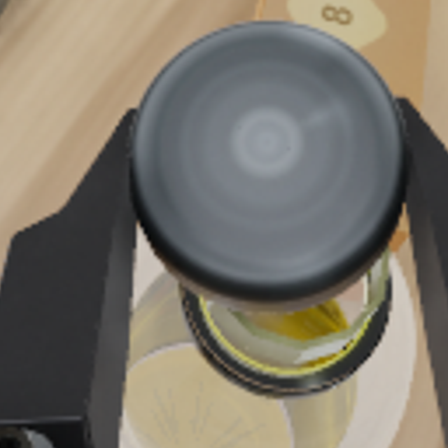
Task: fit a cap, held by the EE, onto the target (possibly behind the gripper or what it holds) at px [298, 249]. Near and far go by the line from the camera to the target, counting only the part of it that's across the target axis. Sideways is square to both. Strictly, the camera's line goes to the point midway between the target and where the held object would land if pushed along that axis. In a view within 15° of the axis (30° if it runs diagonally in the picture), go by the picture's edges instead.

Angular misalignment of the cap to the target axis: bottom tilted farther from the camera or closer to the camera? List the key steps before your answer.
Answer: Bottom at [268, 170]
10 mm back along its center line: [267, 149]
If it were straight, that would be at [280, 142]
The difference has a component of 11.2 px closer to the camera
At about 6.48 px/mm, that's 11.2 / 6.48 = 1.7 mm
Its rear end leans asin(1.7 / 10) = 10° that way, so its bottom points farther from the camera
Final answer: Farther
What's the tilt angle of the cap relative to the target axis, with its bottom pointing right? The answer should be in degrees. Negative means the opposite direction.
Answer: 7
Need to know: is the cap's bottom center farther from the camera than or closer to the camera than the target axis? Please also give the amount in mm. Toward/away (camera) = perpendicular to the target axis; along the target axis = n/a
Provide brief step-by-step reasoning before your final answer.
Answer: Bottom at [268, 170], target at [298, 249]
Gap along the axis ≈ 42.5 mm
Pushed straight on, it lands at [231, 263]
Its miss has a component of 44.1 px closer to the camera
Scale that way ≈ 5.35 px/mm
Offset = 44.1 / 5.35 = 8.2 mm
Final answer: 8.2 mm closer
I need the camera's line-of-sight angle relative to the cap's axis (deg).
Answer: 17
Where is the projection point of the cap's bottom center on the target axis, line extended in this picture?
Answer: [348, 155]
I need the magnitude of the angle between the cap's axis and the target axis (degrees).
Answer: 12
